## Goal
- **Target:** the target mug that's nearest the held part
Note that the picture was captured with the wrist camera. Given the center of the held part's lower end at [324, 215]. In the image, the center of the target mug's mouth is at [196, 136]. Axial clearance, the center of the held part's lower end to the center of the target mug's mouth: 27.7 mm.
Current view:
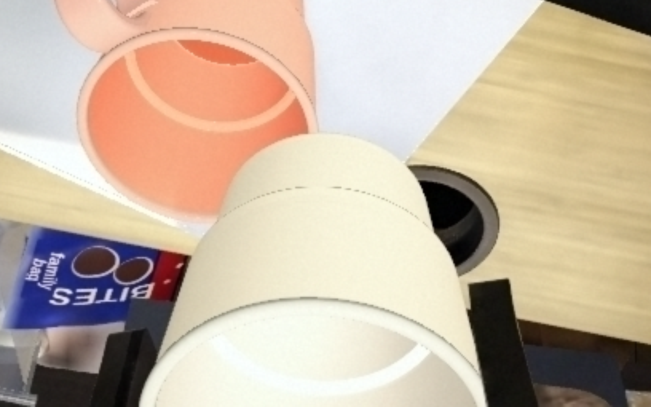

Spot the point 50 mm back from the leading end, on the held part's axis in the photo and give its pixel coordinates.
[318, 373]
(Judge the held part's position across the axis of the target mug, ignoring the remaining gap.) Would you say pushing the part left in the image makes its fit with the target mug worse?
No
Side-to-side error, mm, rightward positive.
34 mm
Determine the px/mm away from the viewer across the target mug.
3.1
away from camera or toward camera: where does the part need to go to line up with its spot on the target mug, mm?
away from camera, 5 mm
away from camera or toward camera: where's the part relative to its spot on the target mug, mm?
toward camera, 5 mm
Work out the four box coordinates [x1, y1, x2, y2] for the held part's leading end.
[225, 128, 426, 292]
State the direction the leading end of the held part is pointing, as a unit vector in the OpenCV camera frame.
[0.06, -0.54, 0.84]
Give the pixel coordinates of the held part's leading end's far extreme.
[309, 291]
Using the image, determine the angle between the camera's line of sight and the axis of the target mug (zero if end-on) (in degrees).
39°
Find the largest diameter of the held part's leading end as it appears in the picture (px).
202 px
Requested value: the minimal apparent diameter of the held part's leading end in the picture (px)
163 px
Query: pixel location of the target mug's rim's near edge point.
[205, 41]
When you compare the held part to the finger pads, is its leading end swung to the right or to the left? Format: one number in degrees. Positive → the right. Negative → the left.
+1
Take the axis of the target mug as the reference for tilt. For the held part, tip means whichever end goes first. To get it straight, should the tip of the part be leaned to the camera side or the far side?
Lean it 6° to the camera side.
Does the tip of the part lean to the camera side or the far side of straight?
It leans to the far side, by 6°.
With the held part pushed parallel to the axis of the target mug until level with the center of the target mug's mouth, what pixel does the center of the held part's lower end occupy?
[329, 141]
